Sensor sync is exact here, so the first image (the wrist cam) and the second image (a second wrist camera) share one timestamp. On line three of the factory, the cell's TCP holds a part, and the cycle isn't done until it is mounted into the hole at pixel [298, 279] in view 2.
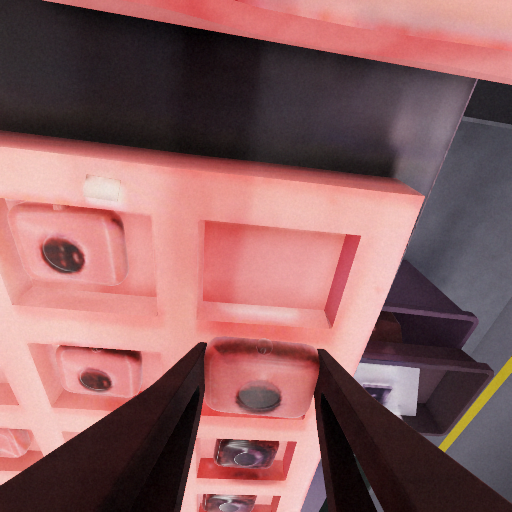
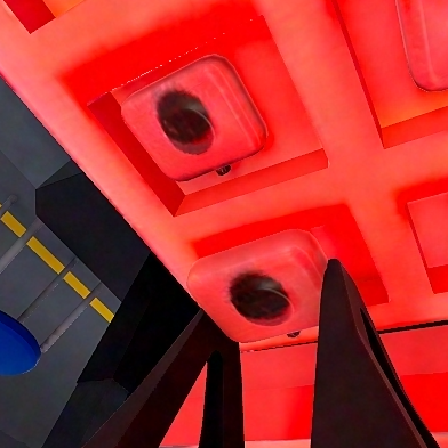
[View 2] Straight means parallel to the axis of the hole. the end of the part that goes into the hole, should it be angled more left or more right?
right
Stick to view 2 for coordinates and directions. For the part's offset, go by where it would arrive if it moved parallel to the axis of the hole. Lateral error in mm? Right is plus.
-10.5 mm
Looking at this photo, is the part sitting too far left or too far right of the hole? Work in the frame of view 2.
It's sitting too far left.
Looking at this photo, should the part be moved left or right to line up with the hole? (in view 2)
It should be moved right.
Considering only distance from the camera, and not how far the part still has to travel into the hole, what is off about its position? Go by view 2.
It is too close to the camera
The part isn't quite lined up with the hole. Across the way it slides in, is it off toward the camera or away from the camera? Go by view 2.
toward
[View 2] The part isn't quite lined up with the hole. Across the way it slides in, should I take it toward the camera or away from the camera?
away
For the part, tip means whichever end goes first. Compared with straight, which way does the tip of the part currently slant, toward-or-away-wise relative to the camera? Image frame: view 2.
Away from the camera
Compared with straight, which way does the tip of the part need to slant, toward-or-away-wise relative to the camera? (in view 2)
Toward the camera
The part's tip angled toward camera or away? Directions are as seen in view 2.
away
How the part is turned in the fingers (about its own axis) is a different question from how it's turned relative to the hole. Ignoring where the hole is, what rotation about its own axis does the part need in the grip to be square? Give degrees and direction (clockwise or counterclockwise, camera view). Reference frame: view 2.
3° counterclockwise
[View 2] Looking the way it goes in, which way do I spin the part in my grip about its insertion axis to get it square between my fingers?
Counterclockwise
